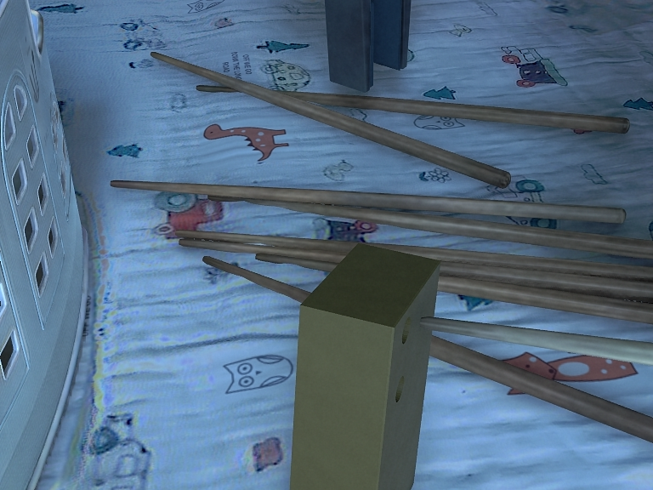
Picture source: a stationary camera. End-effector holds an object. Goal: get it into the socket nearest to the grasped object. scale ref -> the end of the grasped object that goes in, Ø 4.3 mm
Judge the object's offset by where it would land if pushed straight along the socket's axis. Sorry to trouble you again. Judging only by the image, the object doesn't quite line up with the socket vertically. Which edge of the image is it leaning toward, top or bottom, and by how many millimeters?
Top, 3.2 mm

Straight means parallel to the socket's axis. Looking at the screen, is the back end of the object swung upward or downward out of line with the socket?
upward

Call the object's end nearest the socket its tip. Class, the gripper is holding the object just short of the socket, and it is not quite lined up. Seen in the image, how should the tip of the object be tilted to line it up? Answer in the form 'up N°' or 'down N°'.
up 5°

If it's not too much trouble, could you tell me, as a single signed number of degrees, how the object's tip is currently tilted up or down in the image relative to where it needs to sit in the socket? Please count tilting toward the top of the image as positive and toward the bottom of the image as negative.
-5°

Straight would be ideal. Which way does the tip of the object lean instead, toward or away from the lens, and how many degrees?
Away from the lens, 5°
